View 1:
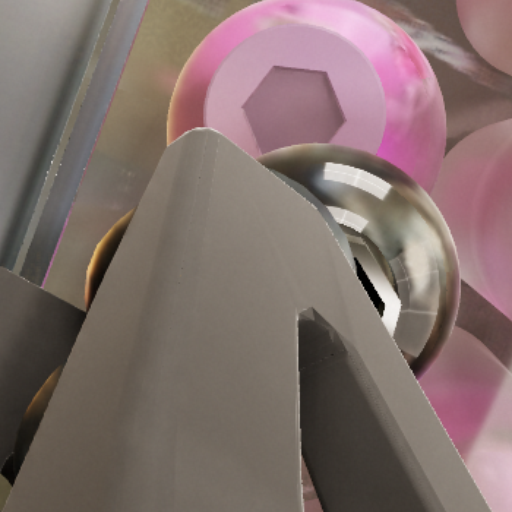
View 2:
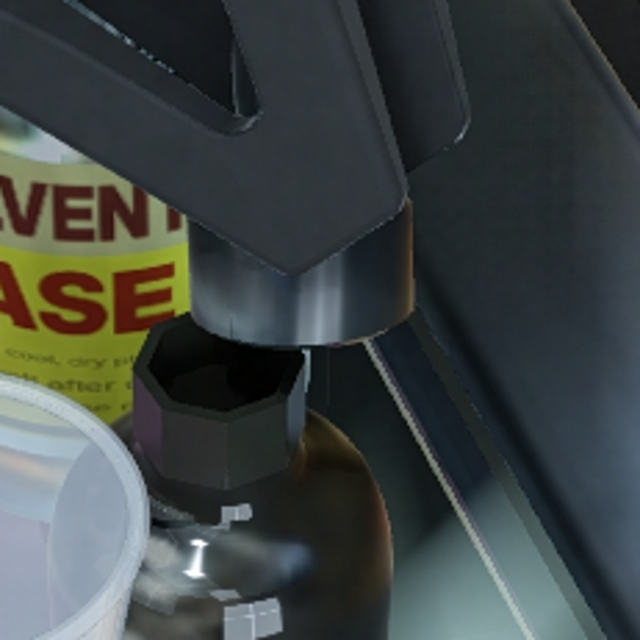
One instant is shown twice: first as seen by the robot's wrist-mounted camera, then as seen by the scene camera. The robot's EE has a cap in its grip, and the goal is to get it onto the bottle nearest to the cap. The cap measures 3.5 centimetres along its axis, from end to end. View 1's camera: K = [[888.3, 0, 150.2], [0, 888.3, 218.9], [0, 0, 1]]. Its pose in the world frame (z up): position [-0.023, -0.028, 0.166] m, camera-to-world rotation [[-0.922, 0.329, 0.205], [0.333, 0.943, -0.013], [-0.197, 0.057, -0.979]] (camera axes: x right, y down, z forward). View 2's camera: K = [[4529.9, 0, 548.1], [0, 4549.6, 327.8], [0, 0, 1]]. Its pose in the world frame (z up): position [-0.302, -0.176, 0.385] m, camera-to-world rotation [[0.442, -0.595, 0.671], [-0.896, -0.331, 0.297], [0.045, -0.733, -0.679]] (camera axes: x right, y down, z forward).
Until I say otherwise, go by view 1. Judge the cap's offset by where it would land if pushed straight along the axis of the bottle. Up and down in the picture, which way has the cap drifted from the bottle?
Up
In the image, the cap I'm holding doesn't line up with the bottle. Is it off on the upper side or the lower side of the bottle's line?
upper
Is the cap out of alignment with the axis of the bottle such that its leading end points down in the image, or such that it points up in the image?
up
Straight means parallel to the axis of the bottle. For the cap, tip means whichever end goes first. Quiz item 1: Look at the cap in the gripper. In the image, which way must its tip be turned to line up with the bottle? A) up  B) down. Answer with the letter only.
B
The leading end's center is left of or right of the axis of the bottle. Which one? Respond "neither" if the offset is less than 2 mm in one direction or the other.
left
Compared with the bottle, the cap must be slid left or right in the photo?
Right
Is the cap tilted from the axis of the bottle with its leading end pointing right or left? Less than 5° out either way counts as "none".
right
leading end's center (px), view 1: [243, 268]
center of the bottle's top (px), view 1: [312, 314]
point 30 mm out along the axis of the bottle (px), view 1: [303, 386]
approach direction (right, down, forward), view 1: [0.20, -0.06, 0.98]
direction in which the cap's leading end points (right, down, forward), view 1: [0.41, -0.37, 0.84]
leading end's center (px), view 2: [302, 316]
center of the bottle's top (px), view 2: [219, 362]
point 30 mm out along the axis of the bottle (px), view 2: [218, 130]
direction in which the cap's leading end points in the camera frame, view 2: [0.01, 0.94, 0.34]
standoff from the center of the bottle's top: 6 mm
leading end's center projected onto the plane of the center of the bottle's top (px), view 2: [302, 360]
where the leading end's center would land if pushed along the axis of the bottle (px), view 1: [248, 261]
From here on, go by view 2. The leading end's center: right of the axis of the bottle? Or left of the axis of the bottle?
right
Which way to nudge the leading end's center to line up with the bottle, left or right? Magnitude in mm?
left, 8 mm
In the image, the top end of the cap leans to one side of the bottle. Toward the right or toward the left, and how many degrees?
Toward the left, 2°
